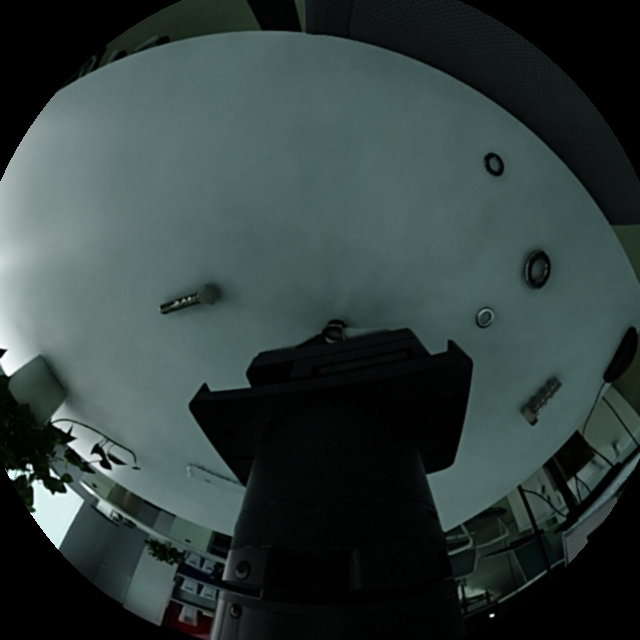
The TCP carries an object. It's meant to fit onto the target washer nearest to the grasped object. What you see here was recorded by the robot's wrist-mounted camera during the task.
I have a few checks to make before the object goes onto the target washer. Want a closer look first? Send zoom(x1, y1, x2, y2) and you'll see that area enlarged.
zoom(270, 270, 370, 370)
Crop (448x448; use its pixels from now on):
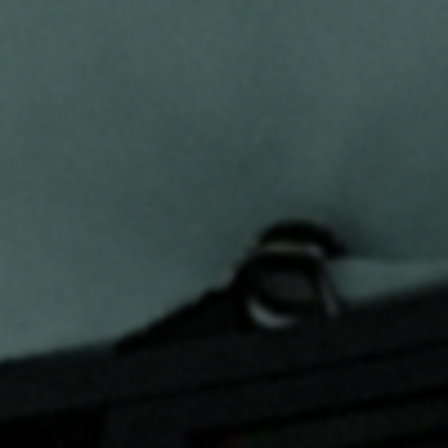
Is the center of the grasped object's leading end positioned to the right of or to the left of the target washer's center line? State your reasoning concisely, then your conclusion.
Leading end at x=282, y=297, target washer at x=297, y=274
Gap along the axis ≈ 14.3 mm
Pushed straight on, it lands at x=283, y=258
Its miss has a component of 13.8 px to the left
Scale that way ≈ 5.72 px/mm
Offset = 13.8 / 5.72 = 2.4 mm
Final answer: left
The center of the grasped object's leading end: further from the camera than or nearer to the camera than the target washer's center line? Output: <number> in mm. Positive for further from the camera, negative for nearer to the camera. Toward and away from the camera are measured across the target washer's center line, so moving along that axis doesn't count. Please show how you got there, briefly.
Leading end at x=282, y=297, target washer at x=297, y=274
Gap along the axis ≈ 14.3 mm
Pushed straight on, it lands at x=283, y=258
Its miss has a component of 15.7 px nearer to the camera
Scale that way ≈ 5.09 px/mm
Offset = 15.7 / 5.09 = 3.1 mm
Final answer: -3.1
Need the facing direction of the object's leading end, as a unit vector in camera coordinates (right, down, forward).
[0.02, -0.41, 0.91]
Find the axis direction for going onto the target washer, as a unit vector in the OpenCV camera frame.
[0.07, -0.42, 0.90]
